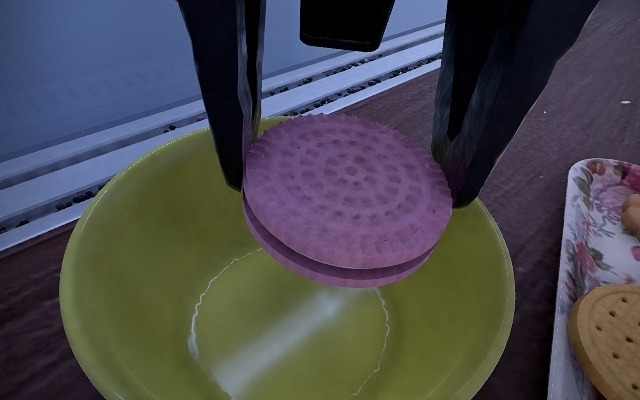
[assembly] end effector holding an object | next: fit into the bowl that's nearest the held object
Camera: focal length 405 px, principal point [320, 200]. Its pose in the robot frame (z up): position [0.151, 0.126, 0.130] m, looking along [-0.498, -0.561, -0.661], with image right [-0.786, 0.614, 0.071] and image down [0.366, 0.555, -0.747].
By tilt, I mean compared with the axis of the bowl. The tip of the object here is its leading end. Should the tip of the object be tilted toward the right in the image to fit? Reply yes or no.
yes
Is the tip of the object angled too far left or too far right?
Too far left
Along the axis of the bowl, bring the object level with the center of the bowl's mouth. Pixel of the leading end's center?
[335, 243]
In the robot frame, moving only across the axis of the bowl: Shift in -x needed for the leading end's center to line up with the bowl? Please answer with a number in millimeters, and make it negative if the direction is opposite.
-4.0
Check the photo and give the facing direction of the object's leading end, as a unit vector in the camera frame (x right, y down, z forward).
[-0.16, 0.70, 0.69]
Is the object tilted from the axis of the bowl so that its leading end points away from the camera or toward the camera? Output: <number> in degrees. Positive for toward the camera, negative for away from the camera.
-3
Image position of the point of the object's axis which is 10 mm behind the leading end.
[349, 175]
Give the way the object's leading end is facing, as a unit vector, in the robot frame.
[0.03, -0.10, -0.99]
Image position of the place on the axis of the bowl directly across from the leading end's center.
[299, 185]
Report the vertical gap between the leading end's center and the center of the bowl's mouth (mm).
13.2 mm
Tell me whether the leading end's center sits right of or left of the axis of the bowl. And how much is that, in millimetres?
right, 10.9 mm
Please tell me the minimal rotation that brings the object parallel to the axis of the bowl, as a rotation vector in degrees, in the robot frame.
[6, 2, 0]
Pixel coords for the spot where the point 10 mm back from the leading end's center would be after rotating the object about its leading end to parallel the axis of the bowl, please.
[345, 173]
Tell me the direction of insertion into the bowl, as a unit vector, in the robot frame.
[0.00, 0.00, -1.00]
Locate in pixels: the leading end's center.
[341, 206]
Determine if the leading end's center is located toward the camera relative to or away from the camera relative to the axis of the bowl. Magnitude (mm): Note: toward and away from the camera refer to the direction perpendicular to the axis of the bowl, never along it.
toward, 6.3 mm
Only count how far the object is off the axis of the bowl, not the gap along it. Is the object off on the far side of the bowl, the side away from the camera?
No
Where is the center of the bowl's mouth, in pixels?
[297, 222]
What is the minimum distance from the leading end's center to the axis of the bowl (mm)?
12.6 mm
